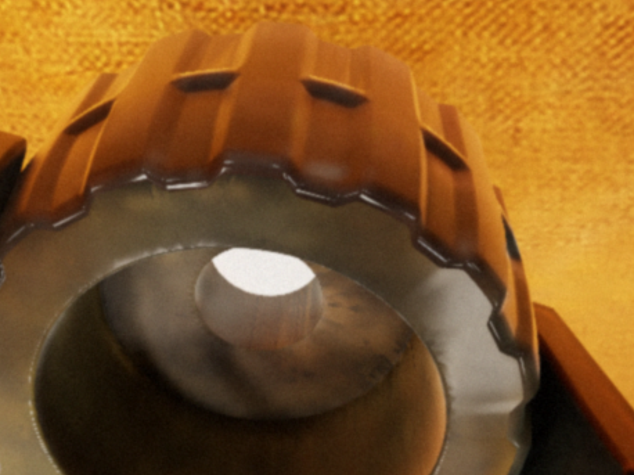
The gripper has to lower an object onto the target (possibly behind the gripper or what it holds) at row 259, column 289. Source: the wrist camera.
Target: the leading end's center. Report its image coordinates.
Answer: (267, 243)
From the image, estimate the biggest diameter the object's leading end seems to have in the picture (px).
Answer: 472
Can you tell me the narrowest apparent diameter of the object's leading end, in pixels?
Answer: 396
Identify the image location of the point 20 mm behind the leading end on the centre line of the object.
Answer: (251, 344)
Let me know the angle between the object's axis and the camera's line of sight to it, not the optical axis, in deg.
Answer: 34
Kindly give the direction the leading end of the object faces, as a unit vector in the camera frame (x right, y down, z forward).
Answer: [0.05, -0.46, 0.88]
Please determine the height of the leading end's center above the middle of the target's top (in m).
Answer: 0.0049
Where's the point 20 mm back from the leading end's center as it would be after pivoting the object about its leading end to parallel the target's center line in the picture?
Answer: (252, 355)
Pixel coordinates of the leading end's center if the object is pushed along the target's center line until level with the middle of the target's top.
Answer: (270, 221)
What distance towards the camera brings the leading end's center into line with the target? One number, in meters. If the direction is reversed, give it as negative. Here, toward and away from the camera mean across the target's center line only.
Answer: -0.0061
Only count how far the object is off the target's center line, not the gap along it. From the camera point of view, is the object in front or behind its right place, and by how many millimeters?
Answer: In front, 6.1 mm
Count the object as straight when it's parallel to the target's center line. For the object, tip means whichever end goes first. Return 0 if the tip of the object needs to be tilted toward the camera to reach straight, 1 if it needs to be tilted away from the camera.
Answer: 0
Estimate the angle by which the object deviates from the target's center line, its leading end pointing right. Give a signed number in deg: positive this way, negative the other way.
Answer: 1
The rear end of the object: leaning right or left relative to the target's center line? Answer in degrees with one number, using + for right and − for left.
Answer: -1
